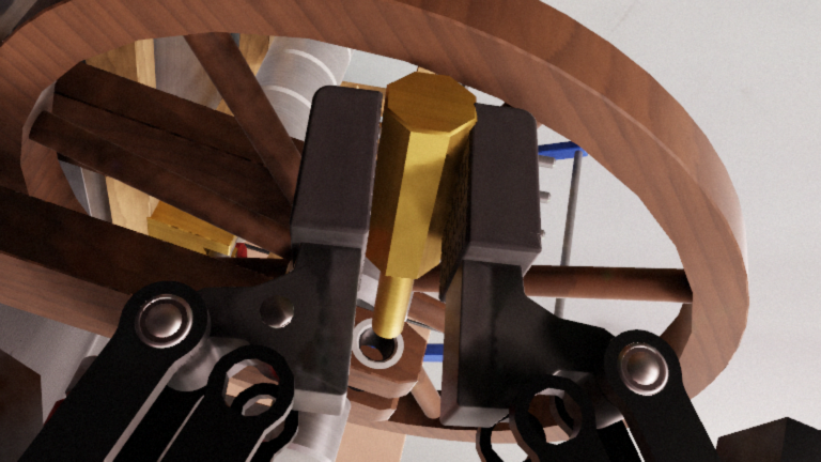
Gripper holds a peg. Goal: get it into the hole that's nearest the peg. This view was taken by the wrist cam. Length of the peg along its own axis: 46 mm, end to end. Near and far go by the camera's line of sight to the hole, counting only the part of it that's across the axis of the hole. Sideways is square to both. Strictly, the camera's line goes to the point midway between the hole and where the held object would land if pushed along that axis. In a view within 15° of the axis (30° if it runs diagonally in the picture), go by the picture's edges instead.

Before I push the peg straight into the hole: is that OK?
No. Tilt the peg's tail end 8.0° right and 4.7° toward the camera, pivoting on its leading end. Then push it straight in.
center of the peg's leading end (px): (386, 327)
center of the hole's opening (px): (377, 343)
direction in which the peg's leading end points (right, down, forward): [-0.13, 0.64, 0.76]
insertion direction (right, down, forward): [-0.23, 0.52, 0.82]
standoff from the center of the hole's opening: 7.2 mm
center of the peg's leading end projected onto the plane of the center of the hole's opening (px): (378, 345)
